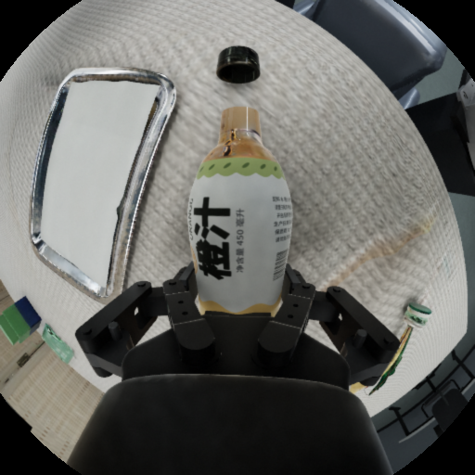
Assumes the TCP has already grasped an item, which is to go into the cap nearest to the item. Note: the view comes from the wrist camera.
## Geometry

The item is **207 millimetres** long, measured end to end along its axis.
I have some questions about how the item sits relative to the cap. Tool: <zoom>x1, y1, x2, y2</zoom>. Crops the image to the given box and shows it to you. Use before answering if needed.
<zoom>120, 50, 360, 290</zoom>
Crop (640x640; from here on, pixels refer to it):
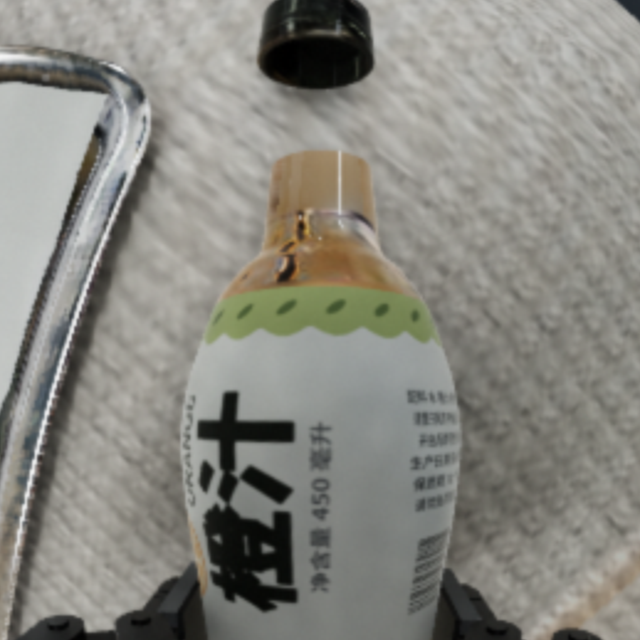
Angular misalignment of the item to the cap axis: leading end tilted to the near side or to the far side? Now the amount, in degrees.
Far side, 4.4°
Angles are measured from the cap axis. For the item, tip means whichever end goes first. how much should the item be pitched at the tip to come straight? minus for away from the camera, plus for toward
+4.4°
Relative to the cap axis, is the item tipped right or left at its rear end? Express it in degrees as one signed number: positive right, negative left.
0.8
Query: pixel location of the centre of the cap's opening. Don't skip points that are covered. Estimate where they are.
(315, 64)
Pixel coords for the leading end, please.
(321, 171)
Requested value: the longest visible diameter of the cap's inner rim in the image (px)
106 px
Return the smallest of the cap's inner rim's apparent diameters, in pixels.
50 px
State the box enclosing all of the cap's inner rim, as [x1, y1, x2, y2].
[262, 37, 368, 87]
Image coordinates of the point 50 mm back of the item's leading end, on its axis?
(321, 354)
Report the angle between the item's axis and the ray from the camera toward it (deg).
65.0°
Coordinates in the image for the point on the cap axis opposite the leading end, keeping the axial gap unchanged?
(314, 168)
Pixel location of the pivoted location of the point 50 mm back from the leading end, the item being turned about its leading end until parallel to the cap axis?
(318, 355)
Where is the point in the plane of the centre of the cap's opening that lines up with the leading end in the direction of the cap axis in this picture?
(322, 68)
